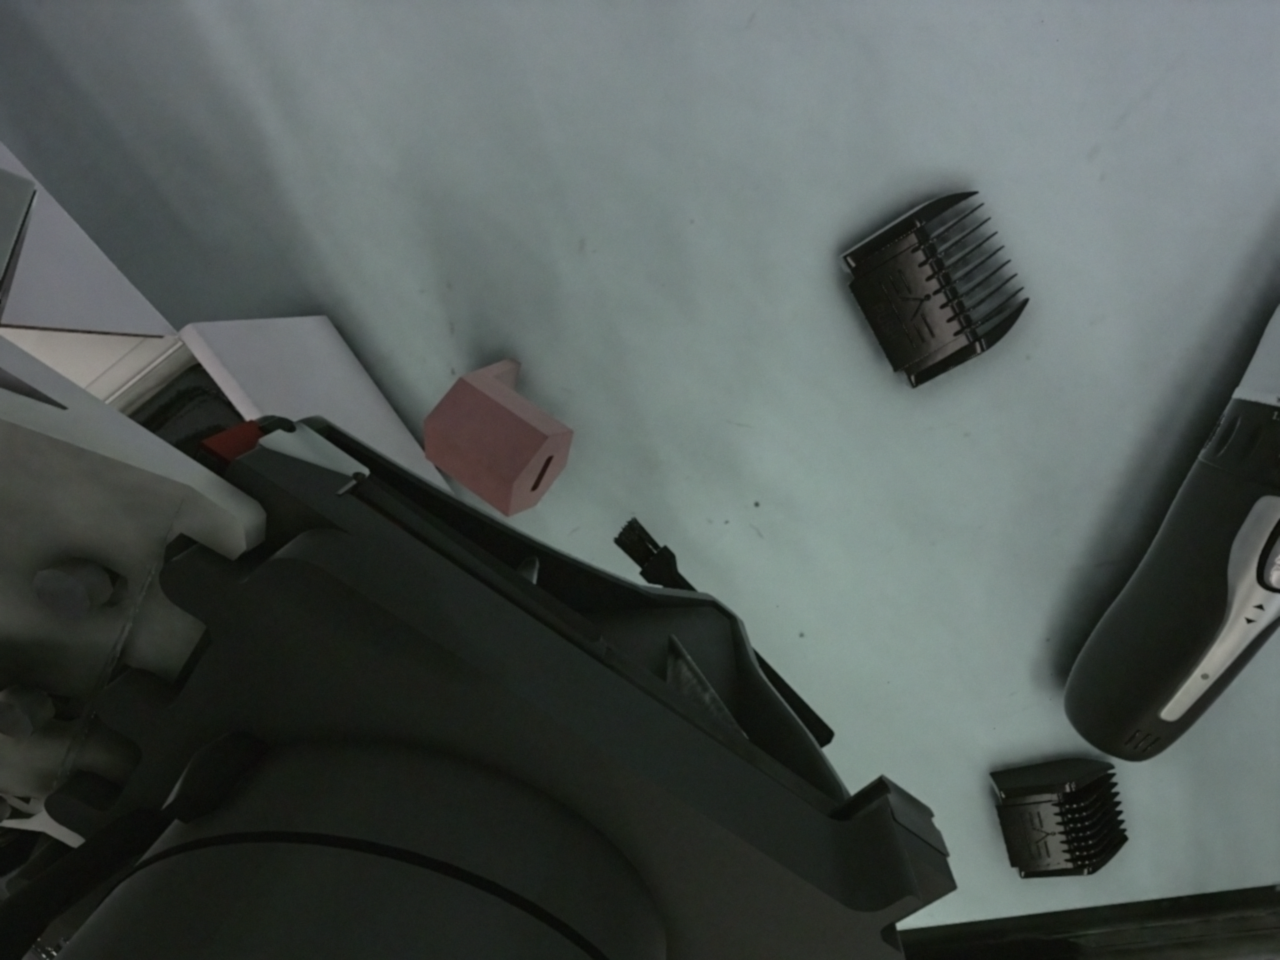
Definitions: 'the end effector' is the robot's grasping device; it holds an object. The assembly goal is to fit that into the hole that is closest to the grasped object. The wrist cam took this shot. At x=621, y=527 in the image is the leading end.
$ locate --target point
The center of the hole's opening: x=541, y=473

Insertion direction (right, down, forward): [-0.81, -0.54, 0.20]
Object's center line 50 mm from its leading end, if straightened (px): x=768, y=629

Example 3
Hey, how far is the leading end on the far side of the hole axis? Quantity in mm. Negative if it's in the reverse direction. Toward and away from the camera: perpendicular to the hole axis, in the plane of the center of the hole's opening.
+4.4
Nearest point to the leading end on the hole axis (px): x=618, y=527
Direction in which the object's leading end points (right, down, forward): [-0.69, -0.70, 0.21]

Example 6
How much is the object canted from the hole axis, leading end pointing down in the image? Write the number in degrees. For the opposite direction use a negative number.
-11

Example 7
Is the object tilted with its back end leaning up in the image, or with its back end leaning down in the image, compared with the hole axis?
Down
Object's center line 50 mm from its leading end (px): x=745, y=657

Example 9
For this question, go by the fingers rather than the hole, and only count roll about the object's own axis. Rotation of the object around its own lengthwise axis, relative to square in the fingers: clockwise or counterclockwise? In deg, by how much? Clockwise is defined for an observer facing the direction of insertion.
Counterclockwise, 15°
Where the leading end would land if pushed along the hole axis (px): x=546, y=475

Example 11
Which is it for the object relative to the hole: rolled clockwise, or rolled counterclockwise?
Counterclockwise
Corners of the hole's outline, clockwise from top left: x=547, y=456, x=554, y=454, x=536, y=490, x=529, y=492
